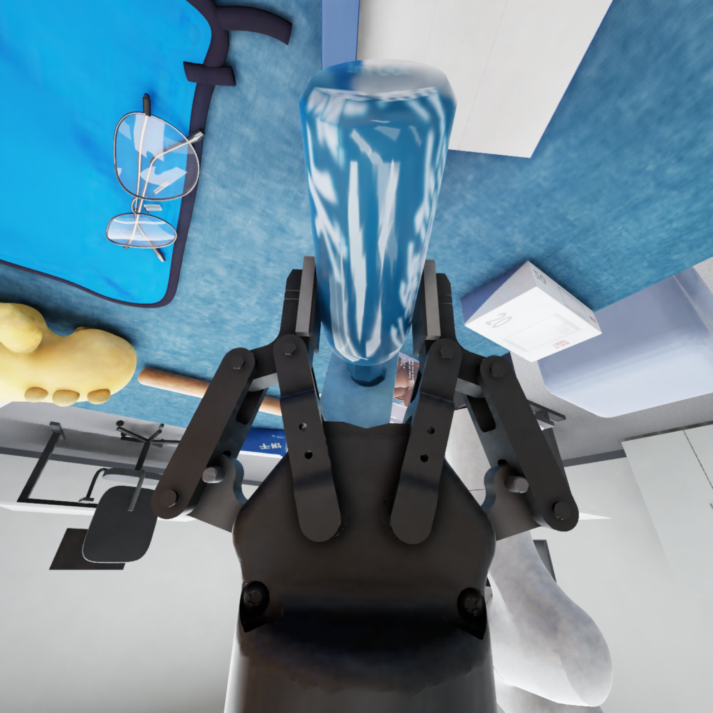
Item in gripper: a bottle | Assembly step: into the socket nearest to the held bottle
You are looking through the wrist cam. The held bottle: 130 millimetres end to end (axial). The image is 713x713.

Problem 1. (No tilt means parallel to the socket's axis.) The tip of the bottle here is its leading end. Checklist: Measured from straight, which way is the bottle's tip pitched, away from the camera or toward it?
The tip is pitched 5° toward the camera.
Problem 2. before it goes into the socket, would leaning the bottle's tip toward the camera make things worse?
yes
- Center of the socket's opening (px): (368, 369)
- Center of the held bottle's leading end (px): (364, 366)
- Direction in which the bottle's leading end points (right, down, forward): [-0.01, 0.59, 0.81]
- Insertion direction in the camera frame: [0.00, 0.52, 0.86]
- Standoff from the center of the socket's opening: 4 mm
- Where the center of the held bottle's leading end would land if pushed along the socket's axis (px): (364, 369)
